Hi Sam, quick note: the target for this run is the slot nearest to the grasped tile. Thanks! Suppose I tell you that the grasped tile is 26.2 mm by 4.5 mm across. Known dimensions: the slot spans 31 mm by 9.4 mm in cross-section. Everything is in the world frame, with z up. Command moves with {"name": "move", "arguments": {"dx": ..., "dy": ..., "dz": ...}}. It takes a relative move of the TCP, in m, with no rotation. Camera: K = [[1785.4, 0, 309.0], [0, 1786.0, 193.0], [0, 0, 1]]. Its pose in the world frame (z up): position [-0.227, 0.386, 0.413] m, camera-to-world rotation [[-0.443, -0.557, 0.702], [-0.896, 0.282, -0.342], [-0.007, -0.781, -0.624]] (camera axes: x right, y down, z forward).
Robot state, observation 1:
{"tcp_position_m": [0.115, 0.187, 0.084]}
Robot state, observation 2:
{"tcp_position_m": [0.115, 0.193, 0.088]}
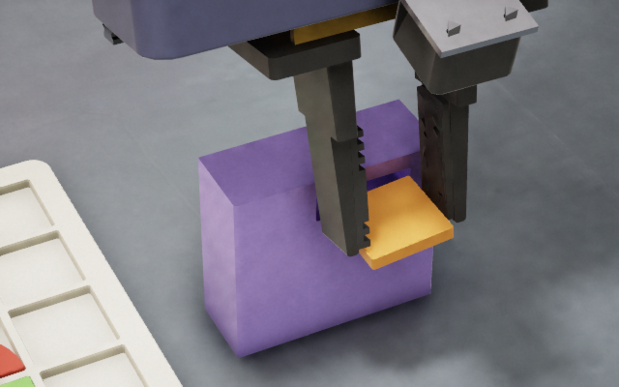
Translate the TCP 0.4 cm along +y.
{"name": "move", "arguments": {"dx": 0.000, "dy": 0.004, "dz": 0.000}}
